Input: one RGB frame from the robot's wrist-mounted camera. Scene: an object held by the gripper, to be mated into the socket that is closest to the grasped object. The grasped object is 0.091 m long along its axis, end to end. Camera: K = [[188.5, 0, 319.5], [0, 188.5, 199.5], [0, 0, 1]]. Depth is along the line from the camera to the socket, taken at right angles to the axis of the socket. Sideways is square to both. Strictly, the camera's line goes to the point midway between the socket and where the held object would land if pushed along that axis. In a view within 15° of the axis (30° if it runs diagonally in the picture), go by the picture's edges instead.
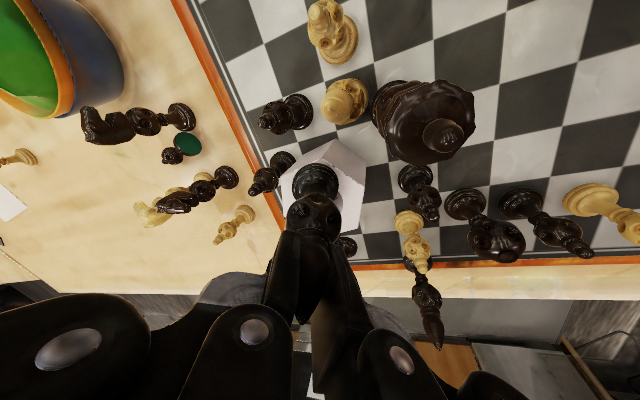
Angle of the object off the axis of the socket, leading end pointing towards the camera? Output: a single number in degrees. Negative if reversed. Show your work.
If it were straight, the object would be seen about 29° from end-on
It's seen about 23° from end-on
Its tail end leans 29 - 23 = 6° nearer to the camera, so its leading end points further from the camera
So: -6
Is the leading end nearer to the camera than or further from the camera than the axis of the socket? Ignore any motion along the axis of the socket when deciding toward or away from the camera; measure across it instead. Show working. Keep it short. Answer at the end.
Leading end at [316, 184], socket at [319, 203]
Gap along the axis ≈ 4.9 mm
Pushed straight in, it lands at [317, 181]
Its miss has a component of 18.3 px nearer to the camera
Scale that way ≈ 1.18 px/mm
Offset = 18.3 / 1.18 = 15.5 mm
So: Nearer
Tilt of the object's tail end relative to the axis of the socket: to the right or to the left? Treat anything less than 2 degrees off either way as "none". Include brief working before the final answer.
Leading end at [316, 184]
50 mm back along its center line: [312, 228]
If it were straight, that would be at [289, 230]
The difference has a component of 19.5 px to the right
At about 2.2 px/mm, that's 19.5 / 2.2 = 8.9 mm
Its tail end leans asin(8.9 / 50) = 10° that way, so its leading end points to the left
So: Right
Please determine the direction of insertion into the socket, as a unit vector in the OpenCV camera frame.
[0.22, -0.49, 0.84]
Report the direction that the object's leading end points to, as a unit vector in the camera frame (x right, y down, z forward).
[0.01, -0.47, 0.89]
